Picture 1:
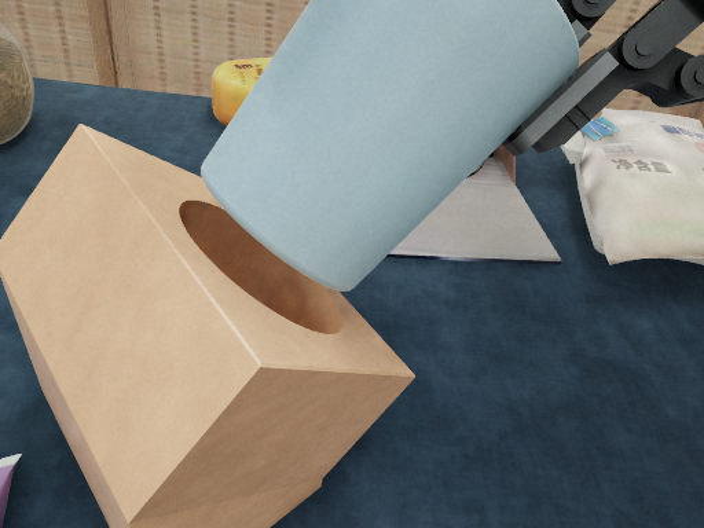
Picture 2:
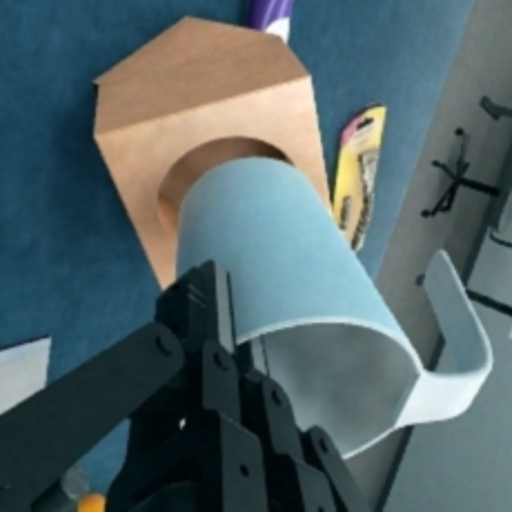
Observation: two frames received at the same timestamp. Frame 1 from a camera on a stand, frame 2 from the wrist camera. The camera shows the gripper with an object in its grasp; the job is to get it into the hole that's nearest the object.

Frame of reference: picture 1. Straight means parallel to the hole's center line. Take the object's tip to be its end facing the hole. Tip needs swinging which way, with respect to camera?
Away from the camera.

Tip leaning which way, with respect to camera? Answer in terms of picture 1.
Toward the camera.

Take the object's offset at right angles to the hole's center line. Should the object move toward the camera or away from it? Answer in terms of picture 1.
away

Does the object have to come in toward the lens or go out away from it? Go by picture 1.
out

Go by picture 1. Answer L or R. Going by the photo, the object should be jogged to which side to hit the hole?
R

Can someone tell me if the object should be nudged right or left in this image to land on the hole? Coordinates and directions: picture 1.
It should be nudged right.
